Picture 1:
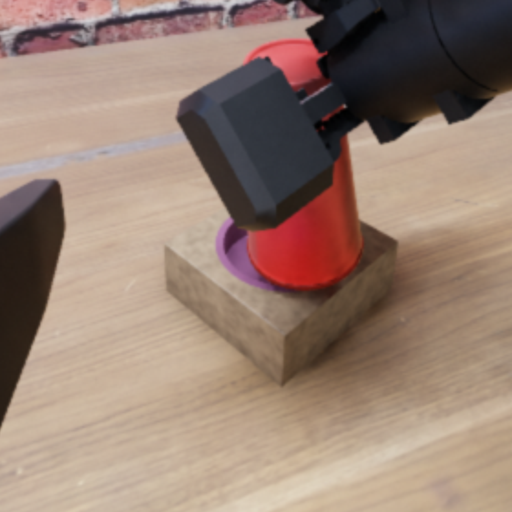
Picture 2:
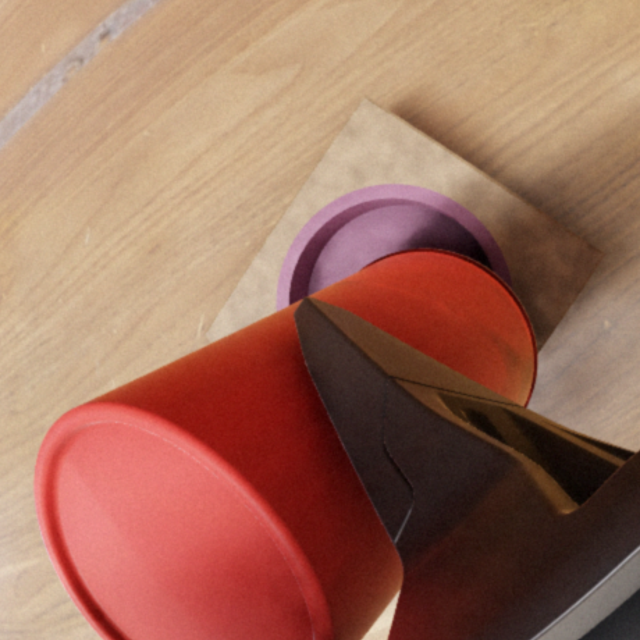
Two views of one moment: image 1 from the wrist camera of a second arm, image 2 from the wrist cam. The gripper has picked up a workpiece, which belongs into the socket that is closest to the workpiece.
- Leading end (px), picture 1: (304,244)
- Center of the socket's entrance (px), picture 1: (281,243)
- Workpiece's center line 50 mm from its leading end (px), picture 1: (299,184)
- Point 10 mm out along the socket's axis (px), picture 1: (282,231)
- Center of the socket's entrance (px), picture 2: (389,306)
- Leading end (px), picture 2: (427,357)
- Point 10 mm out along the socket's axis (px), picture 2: (383,307)
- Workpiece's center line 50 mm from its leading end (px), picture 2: (376,402)
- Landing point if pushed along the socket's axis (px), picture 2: (433,352)
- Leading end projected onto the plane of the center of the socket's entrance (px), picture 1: (303,262)

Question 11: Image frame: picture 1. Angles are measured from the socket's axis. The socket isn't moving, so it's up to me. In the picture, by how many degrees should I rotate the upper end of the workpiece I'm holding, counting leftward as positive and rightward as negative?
-6°

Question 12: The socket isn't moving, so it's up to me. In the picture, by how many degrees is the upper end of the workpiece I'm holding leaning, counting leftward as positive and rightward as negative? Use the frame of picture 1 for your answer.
6°

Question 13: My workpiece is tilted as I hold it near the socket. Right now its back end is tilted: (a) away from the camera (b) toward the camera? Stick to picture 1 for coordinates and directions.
b

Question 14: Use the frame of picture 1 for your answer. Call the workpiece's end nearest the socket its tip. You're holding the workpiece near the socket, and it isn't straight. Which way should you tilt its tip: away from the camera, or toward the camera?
toward

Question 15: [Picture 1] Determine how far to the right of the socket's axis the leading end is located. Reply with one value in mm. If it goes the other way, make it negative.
15

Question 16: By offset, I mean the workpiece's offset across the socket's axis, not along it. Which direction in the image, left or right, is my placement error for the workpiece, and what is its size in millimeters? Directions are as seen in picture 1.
Right, 15 mm

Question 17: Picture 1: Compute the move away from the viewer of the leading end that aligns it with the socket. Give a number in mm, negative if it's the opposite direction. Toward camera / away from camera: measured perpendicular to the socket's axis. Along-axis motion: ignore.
18

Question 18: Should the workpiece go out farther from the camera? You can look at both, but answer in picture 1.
Yes

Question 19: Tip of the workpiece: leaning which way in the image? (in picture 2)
Right

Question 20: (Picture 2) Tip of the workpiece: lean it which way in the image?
Left

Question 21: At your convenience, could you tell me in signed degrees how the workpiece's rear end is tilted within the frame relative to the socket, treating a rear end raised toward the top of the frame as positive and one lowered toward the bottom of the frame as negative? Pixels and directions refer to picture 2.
-6°
